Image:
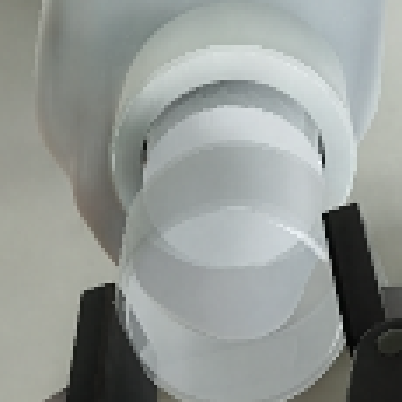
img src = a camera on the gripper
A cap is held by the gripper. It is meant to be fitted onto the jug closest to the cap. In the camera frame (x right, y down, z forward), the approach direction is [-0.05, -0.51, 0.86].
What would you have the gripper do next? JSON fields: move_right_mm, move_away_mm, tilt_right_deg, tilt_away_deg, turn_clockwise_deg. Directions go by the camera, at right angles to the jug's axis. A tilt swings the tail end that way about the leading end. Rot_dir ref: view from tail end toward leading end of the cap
{"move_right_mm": -0.1, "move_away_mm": 0.1, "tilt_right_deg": 2, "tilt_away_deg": 3, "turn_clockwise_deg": 0}
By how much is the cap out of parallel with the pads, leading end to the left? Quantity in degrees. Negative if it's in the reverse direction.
0
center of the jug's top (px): (233, 190)
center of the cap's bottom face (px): (236, 246)
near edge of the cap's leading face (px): (231, 139)
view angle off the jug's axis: 28°
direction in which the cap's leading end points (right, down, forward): [-0.01, -0.46, 0.89]
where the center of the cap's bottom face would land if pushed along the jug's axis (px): (233, 189)
